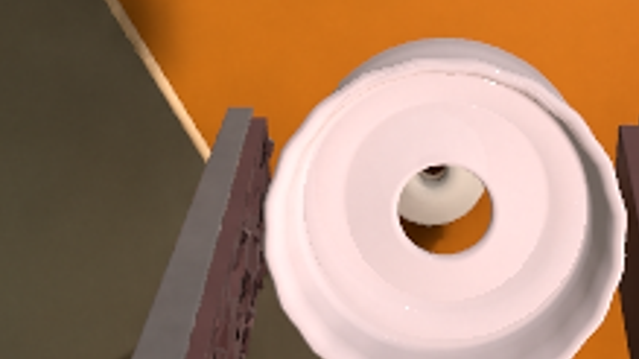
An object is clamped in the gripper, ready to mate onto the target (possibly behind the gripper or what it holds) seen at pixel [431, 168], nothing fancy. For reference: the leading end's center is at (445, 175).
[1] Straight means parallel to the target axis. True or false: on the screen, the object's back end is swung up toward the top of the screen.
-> False

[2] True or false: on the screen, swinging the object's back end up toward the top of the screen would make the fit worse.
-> False

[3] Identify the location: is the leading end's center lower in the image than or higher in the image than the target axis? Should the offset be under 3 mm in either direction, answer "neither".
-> neither
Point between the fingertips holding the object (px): (444, 176)
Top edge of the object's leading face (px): (445, 37)
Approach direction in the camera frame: [0.04, 0.08, 1.00]
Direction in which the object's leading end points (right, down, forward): [0.04, -0.14, 0.99]

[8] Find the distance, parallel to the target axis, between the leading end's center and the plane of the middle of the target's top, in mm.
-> Hard to tell from nearly end-on: roughly 0 to 21 mm. A side view would help.
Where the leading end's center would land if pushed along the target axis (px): (446, 170)
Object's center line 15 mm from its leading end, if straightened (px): (444, 189)
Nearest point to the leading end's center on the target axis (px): (430, 172)
